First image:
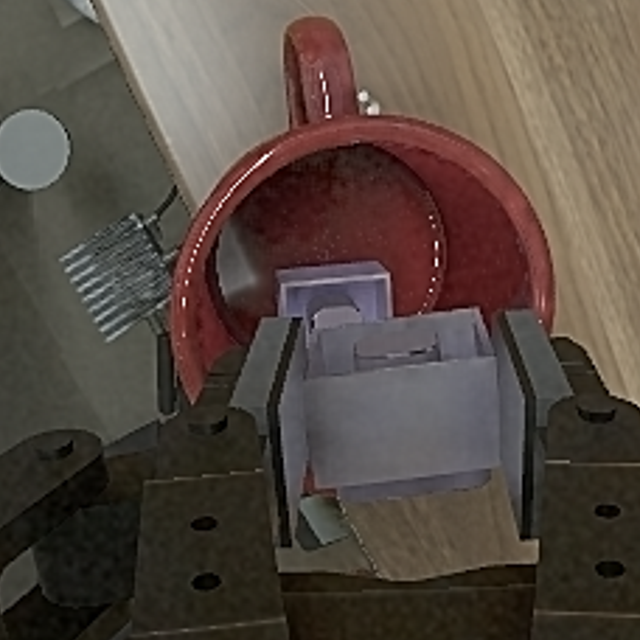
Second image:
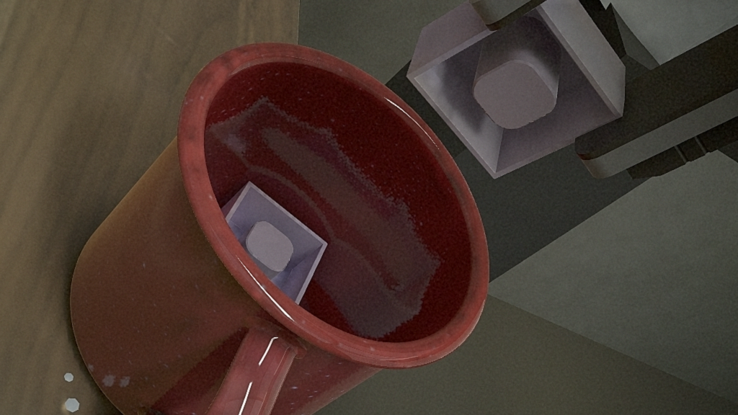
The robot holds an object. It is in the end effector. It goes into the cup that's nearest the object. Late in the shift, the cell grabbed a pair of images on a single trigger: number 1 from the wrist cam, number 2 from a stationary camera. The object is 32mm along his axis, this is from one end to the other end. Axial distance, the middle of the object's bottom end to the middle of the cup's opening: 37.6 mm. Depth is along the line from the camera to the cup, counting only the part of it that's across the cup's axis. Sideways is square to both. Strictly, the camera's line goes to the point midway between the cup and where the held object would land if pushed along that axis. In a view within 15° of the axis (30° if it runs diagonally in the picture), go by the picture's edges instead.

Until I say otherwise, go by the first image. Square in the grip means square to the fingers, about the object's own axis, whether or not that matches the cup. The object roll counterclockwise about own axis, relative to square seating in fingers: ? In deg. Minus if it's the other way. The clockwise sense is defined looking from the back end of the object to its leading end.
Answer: 6
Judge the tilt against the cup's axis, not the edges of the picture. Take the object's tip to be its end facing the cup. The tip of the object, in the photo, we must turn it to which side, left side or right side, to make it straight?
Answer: left
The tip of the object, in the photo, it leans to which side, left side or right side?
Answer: right
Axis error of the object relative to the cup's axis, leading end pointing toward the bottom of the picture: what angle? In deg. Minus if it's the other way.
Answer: 0
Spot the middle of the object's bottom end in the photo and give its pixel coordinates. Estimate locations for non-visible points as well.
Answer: [401, 365]
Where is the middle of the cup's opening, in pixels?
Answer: [371, 316]
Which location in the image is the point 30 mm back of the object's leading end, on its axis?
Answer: [403, 421]
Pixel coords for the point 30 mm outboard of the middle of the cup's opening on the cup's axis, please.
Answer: [398, 352]
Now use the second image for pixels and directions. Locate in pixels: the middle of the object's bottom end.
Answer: [457, 103]
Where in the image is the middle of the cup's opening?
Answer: [353, 189]
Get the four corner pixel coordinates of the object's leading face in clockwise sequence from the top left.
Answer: [421, 28], [503, 127], [493, 179], [405, 76]
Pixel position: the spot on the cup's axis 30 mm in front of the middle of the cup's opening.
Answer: [431, 120]
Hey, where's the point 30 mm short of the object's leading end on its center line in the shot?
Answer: [576, 40]
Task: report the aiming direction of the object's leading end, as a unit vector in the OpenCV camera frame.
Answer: [-0.74, 0.36, 0.56]
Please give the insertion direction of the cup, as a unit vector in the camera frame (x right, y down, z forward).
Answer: [-0.60, 0.50, 0.62]
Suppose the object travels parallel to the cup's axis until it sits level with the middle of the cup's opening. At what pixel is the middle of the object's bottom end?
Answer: [356, 191]
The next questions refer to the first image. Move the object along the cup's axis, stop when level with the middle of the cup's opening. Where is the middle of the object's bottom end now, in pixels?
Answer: [366, 318]
